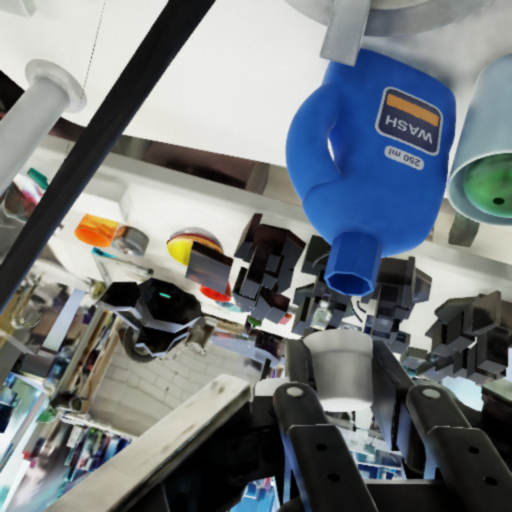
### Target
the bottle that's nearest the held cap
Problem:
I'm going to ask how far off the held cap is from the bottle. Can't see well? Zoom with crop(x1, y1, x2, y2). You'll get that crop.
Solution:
crop(250, 240, 440, 430)
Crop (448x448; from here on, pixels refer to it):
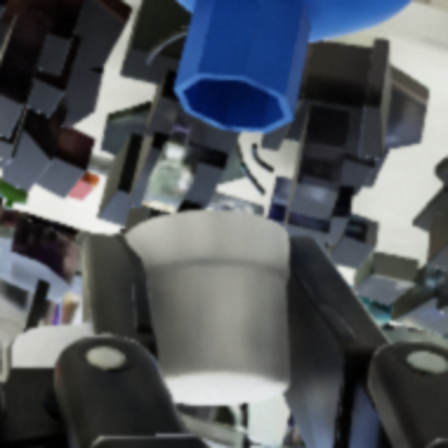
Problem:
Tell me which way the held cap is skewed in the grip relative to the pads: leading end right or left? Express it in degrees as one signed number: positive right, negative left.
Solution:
1
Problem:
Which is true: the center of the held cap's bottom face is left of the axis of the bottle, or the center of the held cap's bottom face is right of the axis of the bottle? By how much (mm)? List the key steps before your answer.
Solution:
Leading end at (204, 239), bottle at (233, 104)
Gap along the axis ≈ 24.5 mm
Pushed straight on, it lands at (234, 104)
Its miss has a component of 1.1 px right
Scale that way ≈ 6.11 px/mm
Offset = 1.1 / 6.11 = 0.2 mm
Answer: 0.2 mm right
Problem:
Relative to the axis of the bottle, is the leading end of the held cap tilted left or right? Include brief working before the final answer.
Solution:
Leading end at (204, 239)
20 mm back along its center line: (214, 369)
If it were straight, that would be at (177, 364)
The difference has a component of 37.1 px right
At about 6.99 px/mm, that's 37.1 / 6.99 = 5.3 mm
Its rear end leans asin(5.3 / 20) = 15° that way, so its leading end points left
Answer: Left
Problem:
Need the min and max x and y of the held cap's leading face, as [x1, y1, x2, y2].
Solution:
[123, 208, 287, 266]
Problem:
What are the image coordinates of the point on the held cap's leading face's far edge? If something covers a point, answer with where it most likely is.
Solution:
(198, 266)
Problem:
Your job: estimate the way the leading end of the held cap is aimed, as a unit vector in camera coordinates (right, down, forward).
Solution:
[0.03, -0.85, 0.52]
